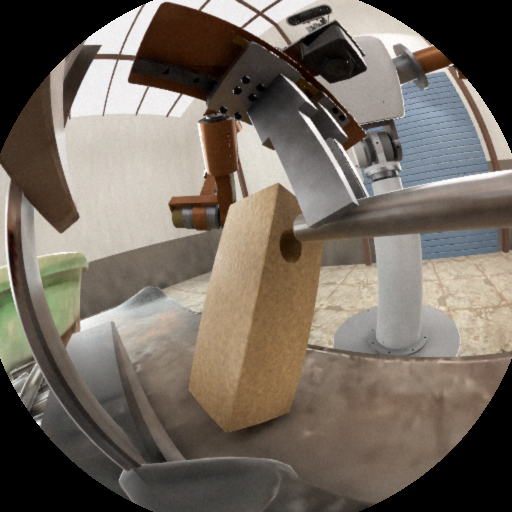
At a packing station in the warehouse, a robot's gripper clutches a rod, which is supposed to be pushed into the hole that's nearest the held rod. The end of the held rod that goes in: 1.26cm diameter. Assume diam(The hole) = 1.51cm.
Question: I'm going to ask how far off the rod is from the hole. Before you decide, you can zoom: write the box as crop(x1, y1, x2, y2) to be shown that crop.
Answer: crop(250, 100, 480, 330)
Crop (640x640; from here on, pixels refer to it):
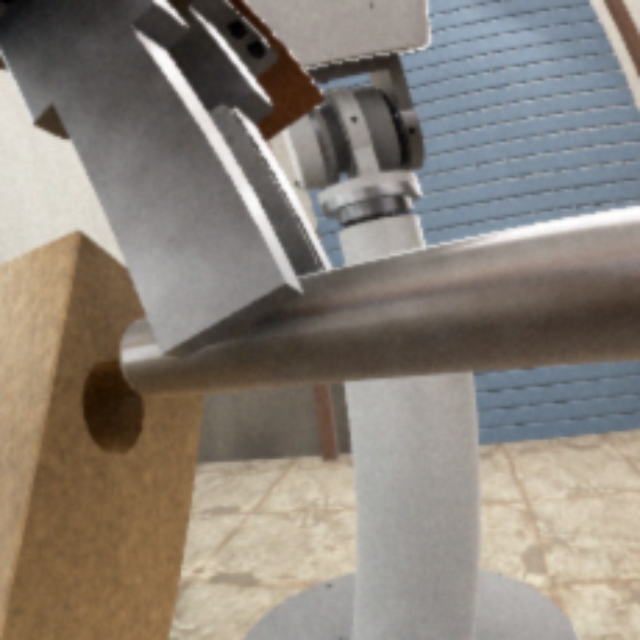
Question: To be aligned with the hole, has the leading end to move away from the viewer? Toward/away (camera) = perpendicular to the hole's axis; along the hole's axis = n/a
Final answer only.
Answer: yes
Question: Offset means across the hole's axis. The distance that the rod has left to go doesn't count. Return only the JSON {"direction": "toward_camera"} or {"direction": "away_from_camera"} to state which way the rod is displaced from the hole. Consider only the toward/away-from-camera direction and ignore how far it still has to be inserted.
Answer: {"direction": "toward_camera"}
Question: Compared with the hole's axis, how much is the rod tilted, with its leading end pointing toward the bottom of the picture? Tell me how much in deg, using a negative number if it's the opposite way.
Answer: 0
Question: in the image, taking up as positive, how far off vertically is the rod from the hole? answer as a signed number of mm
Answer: +6 mm
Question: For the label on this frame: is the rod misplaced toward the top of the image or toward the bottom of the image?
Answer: Top
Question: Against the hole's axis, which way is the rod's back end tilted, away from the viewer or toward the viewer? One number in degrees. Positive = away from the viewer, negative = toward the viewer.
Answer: -1
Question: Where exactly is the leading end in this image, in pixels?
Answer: [138, 361]
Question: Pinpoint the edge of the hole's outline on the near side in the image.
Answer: [82, 413]
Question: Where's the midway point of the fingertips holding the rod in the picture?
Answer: [270, 331]
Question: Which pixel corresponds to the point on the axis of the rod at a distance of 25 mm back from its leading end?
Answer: [306, 331]
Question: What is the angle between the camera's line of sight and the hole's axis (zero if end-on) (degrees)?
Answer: 51
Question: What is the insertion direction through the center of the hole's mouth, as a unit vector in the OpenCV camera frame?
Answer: [-0.65, 0.06, 0.76]
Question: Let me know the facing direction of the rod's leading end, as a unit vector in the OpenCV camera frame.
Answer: [-0.64, 0.06, 0.77]
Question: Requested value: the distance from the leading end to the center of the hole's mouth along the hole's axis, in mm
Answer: 8
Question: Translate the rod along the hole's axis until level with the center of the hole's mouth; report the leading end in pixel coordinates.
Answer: [94, 369]
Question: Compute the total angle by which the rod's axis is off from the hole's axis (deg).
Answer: 1
